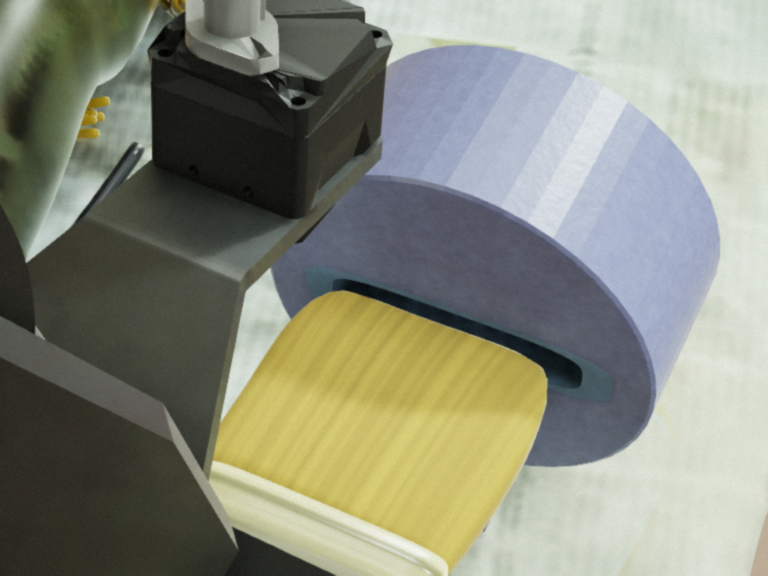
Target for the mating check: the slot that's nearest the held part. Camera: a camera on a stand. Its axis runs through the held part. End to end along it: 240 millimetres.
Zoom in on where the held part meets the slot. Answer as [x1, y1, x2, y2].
[190, 126, 640, 576]
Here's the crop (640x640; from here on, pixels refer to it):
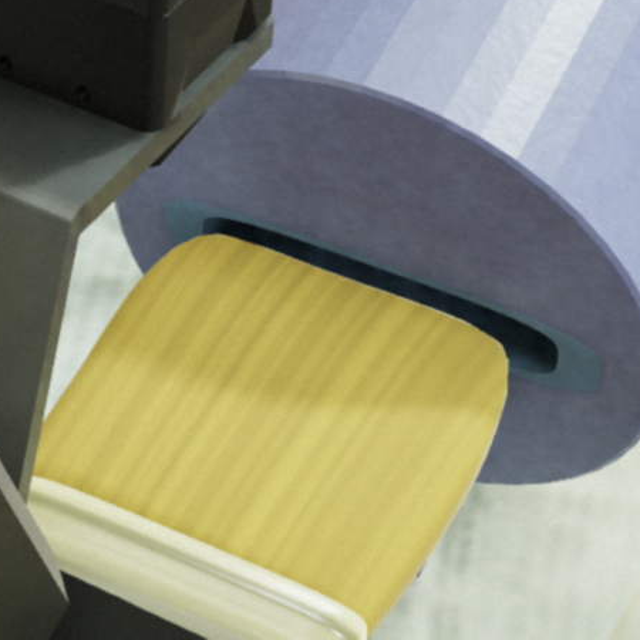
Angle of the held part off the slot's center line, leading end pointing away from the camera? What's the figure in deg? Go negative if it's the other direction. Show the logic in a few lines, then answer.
If it were straight, the held part would be seen about 56° from end-on
It's seen about 50° from end-on
Its tail end leans 56 - 50 = 6° closer to the camera, so its leading end points farther from the camera
So: 6
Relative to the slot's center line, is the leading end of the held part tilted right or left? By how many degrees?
3 degrees right
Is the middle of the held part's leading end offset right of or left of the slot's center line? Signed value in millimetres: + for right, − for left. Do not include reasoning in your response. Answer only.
-2.6
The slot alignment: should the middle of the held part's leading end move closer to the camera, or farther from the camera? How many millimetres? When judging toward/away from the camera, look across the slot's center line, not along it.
4.8 mm farther
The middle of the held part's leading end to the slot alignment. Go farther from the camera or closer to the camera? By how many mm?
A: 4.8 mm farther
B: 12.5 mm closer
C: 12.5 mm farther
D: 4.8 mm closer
A
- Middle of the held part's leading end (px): (361, 285)
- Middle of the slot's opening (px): (376, 294)
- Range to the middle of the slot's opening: 38.6 cm
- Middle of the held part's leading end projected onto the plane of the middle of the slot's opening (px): (370, 271)
